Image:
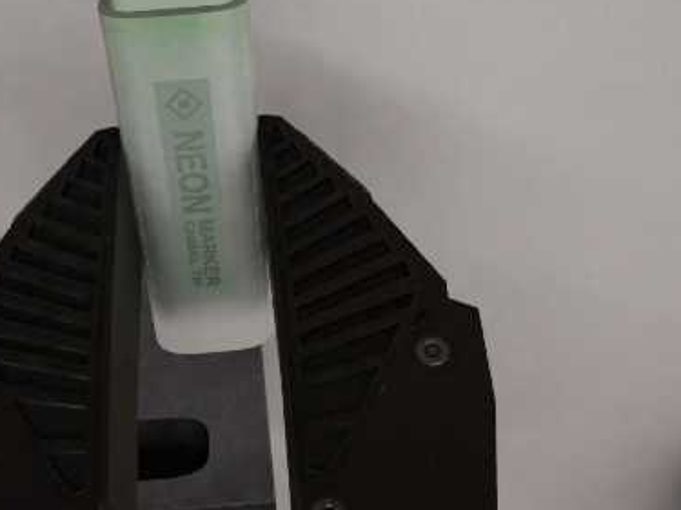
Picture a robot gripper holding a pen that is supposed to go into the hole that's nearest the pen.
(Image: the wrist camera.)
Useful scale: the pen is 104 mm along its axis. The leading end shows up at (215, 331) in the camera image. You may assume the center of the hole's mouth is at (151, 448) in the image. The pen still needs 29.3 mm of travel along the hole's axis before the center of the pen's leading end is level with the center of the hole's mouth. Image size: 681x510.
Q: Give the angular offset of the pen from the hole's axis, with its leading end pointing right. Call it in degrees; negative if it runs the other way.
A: 1
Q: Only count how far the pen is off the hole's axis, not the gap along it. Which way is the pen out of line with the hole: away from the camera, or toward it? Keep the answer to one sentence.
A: It is out of line away from the camera.
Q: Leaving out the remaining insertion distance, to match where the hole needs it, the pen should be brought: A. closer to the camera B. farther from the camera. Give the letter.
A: A
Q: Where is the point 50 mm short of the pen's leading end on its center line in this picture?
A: (190, 127)
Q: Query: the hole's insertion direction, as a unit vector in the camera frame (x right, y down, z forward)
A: [0.04, 0.80, 0.59]
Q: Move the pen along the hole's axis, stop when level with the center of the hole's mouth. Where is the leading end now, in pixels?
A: (224, 423)
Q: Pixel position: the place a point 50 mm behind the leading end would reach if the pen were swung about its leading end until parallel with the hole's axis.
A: (194, 126)
